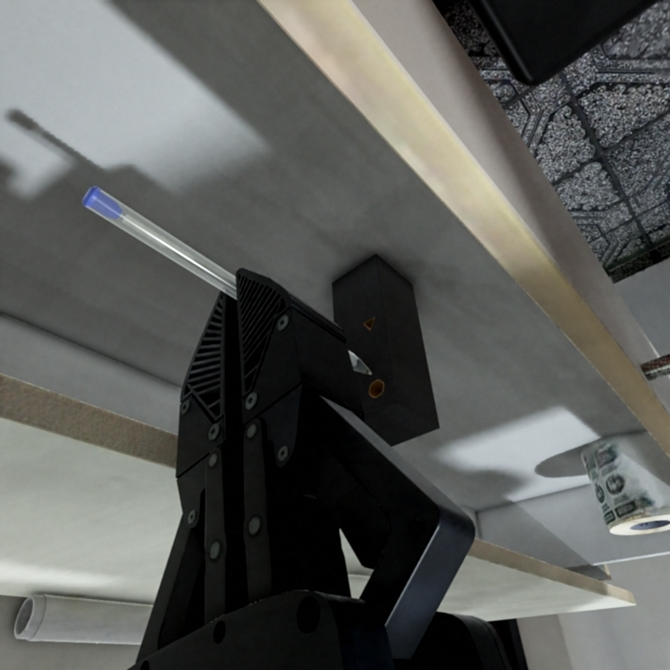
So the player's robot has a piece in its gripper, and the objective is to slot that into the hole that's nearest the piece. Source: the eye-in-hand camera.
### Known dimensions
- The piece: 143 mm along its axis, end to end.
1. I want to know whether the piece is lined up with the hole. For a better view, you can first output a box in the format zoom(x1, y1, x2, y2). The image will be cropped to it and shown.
zoom(330, 340, 430, 440)
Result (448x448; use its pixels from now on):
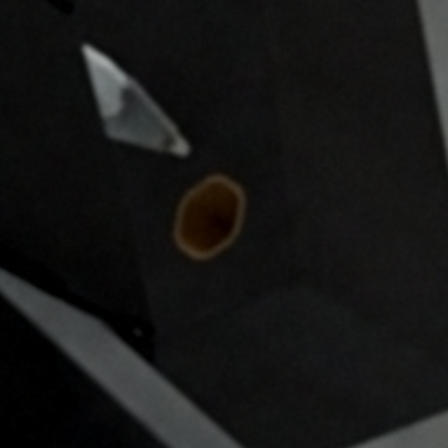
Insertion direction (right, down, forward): [0.67, 0.43, 0.61]

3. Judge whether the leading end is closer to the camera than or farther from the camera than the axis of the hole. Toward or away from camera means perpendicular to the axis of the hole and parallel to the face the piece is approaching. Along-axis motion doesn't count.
Closer

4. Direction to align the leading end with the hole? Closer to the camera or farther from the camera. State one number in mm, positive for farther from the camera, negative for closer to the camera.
5.8
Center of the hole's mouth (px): (209,217)

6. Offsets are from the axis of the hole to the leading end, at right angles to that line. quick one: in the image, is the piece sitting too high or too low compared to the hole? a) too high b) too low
a
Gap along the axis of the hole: 14.2 mm

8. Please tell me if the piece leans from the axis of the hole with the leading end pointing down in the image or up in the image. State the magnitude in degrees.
Down, 1°
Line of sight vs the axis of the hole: 45°
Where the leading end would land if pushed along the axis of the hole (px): (262,197)

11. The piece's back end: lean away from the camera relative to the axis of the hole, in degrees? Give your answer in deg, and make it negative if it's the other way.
2
